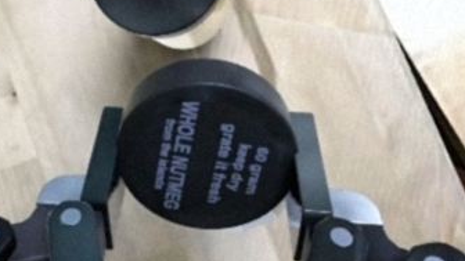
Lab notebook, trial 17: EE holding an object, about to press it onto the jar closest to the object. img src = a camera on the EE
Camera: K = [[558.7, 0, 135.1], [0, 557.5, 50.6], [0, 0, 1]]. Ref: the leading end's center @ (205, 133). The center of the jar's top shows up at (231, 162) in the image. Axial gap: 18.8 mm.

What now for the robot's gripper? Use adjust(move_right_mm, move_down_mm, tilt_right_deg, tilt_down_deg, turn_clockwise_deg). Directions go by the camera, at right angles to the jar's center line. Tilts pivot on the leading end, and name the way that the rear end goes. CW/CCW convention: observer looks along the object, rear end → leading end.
adjust(7.2, 10.8, -3, -31, 0)
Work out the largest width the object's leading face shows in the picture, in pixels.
171 px
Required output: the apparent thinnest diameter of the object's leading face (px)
141 px
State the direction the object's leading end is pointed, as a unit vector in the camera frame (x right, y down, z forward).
[0.11, -0.45, 0.89]
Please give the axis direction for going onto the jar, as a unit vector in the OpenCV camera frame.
[0.19, 0.06, 0.98]
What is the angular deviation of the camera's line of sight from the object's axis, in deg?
35°
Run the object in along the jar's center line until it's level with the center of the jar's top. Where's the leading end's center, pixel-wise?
(208, 128)
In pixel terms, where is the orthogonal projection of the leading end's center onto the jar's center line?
(230, 171)
